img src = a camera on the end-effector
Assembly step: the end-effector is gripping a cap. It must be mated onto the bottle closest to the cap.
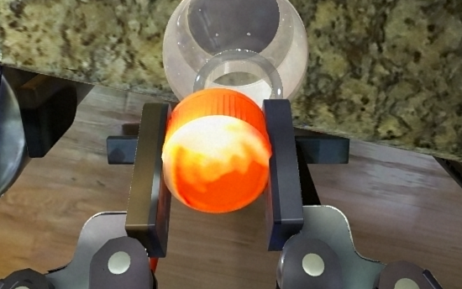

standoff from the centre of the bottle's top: 34.6 mm
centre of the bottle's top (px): (238, 93)
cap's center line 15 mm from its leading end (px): (217, 164)
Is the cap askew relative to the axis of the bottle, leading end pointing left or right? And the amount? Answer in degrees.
left, 1°
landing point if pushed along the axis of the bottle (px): (219, 93)
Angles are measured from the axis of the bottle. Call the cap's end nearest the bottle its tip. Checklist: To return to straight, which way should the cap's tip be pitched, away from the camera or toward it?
The tip should be pitched 4° away from the camera.
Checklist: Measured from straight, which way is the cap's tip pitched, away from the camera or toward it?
The tip is pitched 4° toward the camera.
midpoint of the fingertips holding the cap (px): (218, 113)
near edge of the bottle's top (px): (238, 49)
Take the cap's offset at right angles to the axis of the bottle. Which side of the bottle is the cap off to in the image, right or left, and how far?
Left, 6.6 mm
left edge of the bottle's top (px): (192, 94)
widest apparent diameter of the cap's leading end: 102 px
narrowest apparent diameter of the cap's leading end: 91 px
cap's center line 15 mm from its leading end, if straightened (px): (216, 160)
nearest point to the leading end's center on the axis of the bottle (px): (240, 135)
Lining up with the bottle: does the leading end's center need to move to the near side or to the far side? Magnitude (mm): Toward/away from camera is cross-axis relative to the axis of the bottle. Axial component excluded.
far side, 0.2 mm
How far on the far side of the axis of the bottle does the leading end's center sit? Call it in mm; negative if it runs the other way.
-0.2
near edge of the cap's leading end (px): (217, 87)
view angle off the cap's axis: 29°
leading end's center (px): (217, 135)
